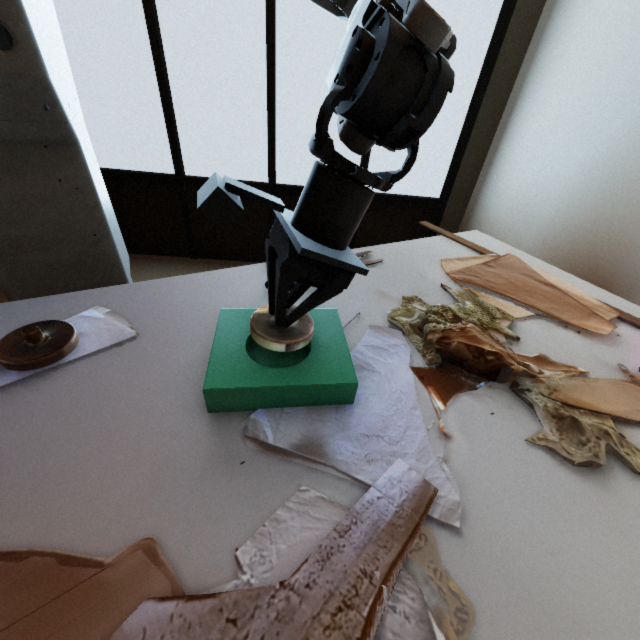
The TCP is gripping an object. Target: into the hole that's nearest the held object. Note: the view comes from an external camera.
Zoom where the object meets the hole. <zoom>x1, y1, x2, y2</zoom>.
<zoom>220, 290, 340, 410</zoom>
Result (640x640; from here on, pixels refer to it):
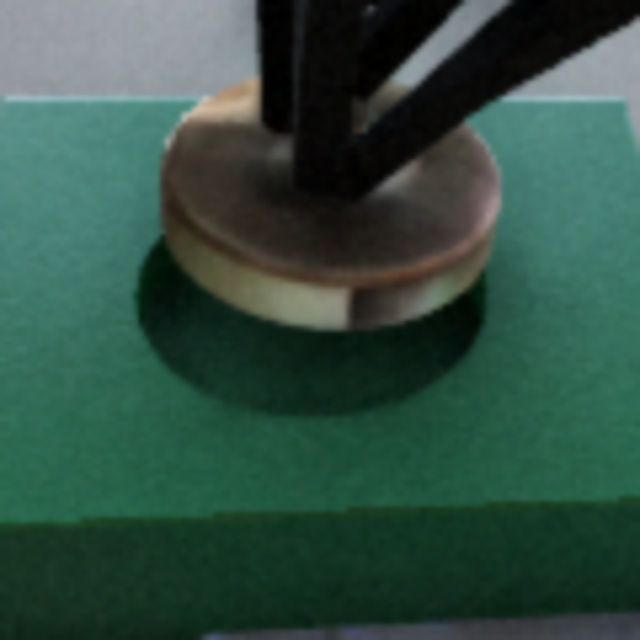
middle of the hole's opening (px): (314, 287)
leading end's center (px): (329, 217)
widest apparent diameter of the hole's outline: 352 px
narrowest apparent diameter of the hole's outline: 239 px
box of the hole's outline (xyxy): [135, 177, 486, 416]
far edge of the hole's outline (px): (316, 177)
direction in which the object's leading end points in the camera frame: [-0.15, 0.78, 0.61]
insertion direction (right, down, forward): [-0.09, 0.78, 0.62]
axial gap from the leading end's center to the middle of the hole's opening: 5.3 mm
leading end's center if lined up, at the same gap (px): (314, 267)
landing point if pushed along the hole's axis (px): (329, 236)

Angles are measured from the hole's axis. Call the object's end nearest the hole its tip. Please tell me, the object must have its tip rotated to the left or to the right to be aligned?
To the right.

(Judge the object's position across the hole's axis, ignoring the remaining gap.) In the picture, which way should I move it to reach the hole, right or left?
left

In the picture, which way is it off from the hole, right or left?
right

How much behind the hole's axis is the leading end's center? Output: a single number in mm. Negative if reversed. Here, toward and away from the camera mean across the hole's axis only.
15.5

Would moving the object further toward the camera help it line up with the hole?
Yes
